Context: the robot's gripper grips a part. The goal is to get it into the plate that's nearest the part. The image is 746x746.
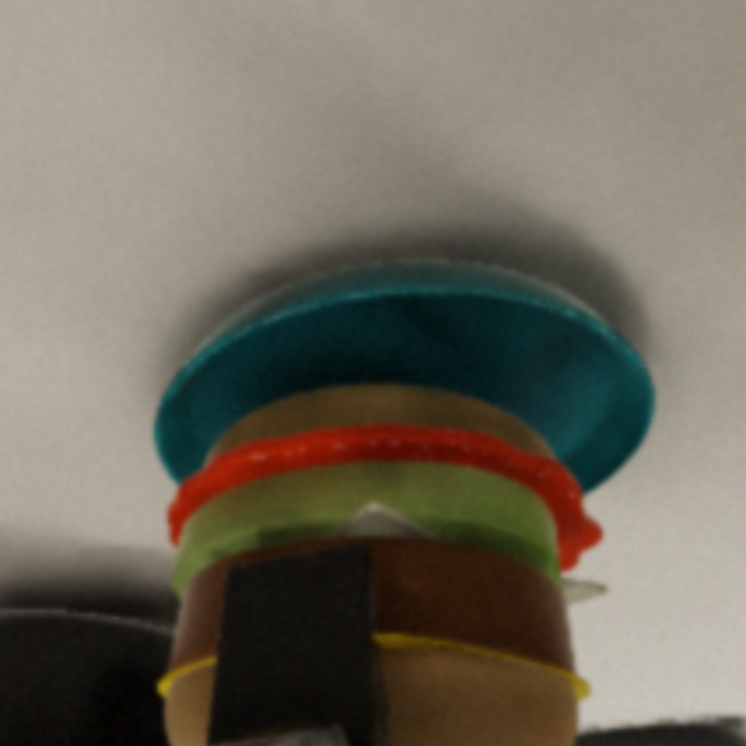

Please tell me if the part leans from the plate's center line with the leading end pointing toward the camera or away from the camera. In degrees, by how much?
away, 2°
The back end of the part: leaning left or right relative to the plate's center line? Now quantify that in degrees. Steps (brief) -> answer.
Leading end at (386, 483)
30 mm back along its center line: (382, 628)
If it were straight, that would be at (396, 630)
The difference has a component of 14.6 px left
At about 5.52 px/mm, that's 14.6 / 5.52 = 2.6 mm
Its back end leans asin(2.6 / 30) = 5° that way, so its leading end points right
Answer: left, 5°
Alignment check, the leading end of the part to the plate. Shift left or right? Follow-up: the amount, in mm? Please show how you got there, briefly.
Leading end at (386, 483), plate at (407, 456)
Gap along the axis ≈ 5.4 mm
Pushed straight in, it lands at (385, 460)
Its miss has a component of 22.1 px left
Scale that way ≈ 4.81 px/mm
Offset = 22.1 / 4.81 = 4.6 mm
Answer: right, 4.6 mm
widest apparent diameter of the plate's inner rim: 485 px
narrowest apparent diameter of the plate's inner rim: 247 px
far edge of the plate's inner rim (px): (411, 545)
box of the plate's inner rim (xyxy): [162, 294, 646, 545]
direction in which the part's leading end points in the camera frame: [0.02, -0.84, 0.54]
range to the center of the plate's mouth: 14.1 cm
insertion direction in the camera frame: [-0.07, -0.86, 0.51]
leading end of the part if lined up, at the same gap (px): (409, 479)
